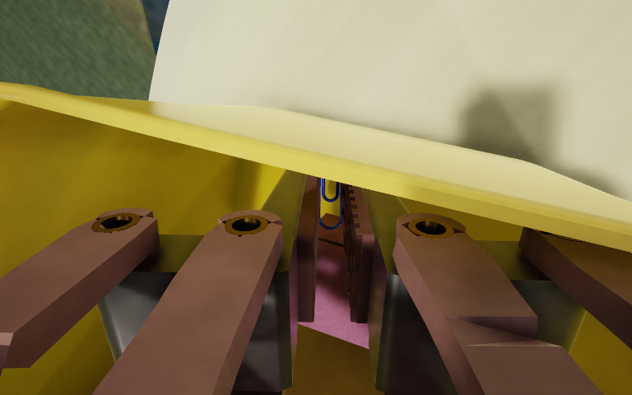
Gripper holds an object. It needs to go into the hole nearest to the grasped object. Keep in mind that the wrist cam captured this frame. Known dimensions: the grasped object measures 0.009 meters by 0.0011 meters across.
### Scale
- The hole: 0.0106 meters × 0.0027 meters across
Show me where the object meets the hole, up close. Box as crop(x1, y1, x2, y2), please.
crop(280, 150, 380, 250)
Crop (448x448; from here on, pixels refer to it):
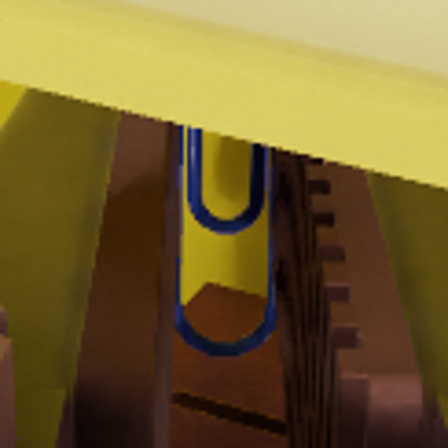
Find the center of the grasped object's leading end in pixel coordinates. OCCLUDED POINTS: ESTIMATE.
[223, 357]
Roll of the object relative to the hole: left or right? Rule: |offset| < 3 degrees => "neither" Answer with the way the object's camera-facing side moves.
Right
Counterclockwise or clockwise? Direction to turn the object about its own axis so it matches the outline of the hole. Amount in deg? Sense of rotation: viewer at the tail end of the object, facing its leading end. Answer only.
11 degrees clockwise
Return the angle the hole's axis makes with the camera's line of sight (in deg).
66
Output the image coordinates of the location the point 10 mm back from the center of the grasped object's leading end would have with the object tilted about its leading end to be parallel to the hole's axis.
[248, 234]
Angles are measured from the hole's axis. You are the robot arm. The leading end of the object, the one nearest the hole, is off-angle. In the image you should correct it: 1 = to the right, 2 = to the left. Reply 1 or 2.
2
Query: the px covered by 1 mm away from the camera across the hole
5.3
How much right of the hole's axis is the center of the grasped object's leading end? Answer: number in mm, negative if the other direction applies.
-2
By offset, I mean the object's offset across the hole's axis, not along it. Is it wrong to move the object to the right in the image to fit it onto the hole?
No
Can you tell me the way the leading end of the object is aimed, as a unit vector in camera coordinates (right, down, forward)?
[-0.01, 0.99, 0.10]
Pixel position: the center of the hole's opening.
[234, 414]
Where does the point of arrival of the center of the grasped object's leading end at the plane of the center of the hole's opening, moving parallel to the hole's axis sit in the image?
[212, 411]
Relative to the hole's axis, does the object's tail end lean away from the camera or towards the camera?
Away
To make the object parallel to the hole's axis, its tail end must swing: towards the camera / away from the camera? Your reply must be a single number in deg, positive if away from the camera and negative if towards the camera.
-11
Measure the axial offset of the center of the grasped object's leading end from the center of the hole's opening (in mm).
5
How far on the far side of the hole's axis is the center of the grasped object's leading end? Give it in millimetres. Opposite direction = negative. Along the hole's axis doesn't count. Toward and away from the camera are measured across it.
0
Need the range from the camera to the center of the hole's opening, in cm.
11.5 cm
